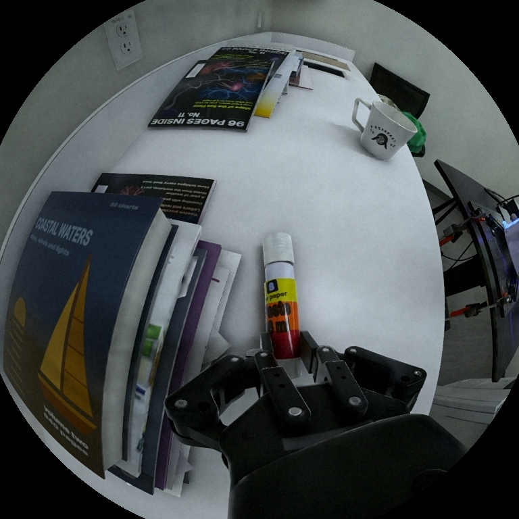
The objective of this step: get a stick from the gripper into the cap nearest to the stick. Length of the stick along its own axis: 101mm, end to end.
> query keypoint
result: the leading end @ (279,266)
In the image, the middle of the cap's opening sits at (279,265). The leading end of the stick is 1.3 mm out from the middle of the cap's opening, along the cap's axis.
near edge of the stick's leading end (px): (278,261)
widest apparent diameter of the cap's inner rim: 28 px
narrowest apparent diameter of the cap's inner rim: 8 px
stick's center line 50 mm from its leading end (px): (282,319)
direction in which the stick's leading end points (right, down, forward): [-0.03, -0.92, 0.39]
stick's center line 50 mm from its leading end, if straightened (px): (283,319)
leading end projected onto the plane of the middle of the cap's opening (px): (278,265)
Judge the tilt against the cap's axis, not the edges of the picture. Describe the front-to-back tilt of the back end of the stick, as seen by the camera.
Leaning toward the camera
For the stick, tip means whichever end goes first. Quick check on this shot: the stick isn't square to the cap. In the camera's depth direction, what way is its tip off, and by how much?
Away from the camera, 3.3°
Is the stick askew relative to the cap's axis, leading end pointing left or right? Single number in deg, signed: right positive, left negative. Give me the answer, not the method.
1.4
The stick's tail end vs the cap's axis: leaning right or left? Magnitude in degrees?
left, 1.4 degrees
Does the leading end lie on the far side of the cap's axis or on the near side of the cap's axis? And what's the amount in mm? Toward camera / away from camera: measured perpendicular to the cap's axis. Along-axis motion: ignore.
Unclear from this view: somewhere between 5.0 mm to the near side and 9.0 mm to the far side. A closer look or another angle would help.
